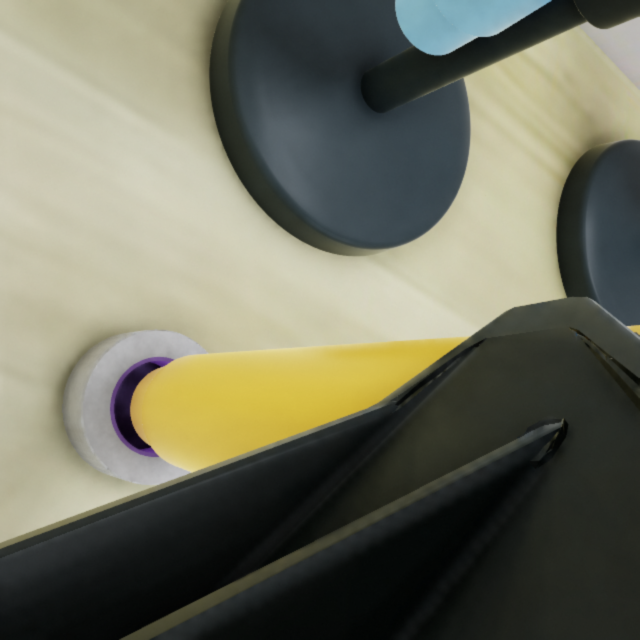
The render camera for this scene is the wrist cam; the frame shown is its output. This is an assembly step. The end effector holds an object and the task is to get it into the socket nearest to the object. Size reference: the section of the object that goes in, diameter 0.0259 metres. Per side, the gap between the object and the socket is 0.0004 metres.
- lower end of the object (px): (170, 407)
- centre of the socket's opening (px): (158, 406)
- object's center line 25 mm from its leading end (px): (206, 412)
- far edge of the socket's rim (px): (200, 410)
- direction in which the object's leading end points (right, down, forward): [-0.54, 0.05, 0.84]
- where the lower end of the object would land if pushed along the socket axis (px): (165, 407)
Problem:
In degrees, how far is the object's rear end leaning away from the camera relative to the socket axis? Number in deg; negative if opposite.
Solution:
-3
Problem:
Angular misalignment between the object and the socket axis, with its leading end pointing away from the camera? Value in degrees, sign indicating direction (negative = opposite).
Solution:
3
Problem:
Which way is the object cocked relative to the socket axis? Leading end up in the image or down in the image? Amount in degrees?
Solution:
1° up
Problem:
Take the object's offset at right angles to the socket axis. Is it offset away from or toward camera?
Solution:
Away
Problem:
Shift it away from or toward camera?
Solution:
Toward
